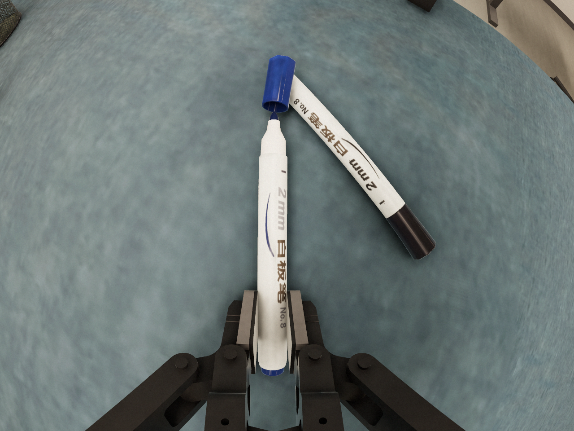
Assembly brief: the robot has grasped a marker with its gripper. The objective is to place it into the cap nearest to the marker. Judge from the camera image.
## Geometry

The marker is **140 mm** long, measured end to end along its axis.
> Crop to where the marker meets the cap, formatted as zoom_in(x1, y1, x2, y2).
zoom_in(230, 70, 330, 170)
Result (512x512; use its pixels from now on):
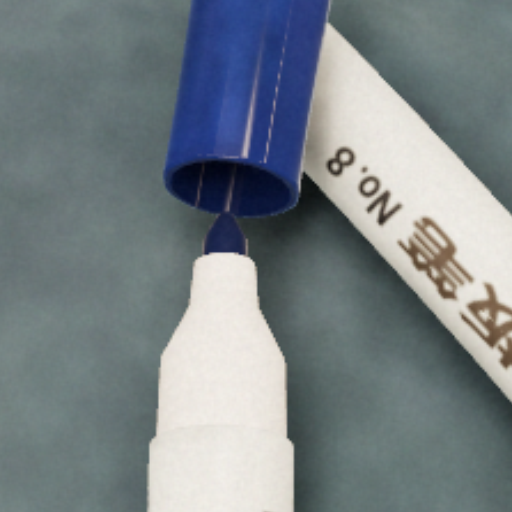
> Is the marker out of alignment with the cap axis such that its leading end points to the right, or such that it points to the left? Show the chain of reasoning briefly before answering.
Leading end at (225,214)
20 mm back along its center line: (222,389)
If it were straight, that would be at (198,388)
The difference has a component of 23.3 px to the right
At about 9.76 px/mm, that's 23.3 / 9.76 = 2.4 mm
Its tail end leans asin(2.4 / 20) = 7° that way, so its leading end points to the left
So: Left
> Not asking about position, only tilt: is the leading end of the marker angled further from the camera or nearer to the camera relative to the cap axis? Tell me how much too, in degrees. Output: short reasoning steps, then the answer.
If it were straight, the marker would be seen about 65° from end-on
It's seen about 64° from end-on
Its tail end leans 65 - 64 = 1° nearer to the camera, so its leading end points further from the camera
So: 1° further
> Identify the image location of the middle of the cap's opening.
(230,189)
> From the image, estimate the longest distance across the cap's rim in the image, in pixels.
122
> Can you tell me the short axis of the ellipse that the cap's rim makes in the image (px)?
52
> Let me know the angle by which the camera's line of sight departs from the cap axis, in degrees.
64
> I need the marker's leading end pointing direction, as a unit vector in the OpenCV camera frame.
[0.00, -1.00, 0.08]
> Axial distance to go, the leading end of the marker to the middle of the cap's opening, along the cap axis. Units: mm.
3.0 mm
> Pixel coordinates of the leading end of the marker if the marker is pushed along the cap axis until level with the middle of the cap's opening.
(229,189)
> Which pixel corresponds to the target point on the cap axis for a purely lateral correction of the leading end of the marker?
(226,214)
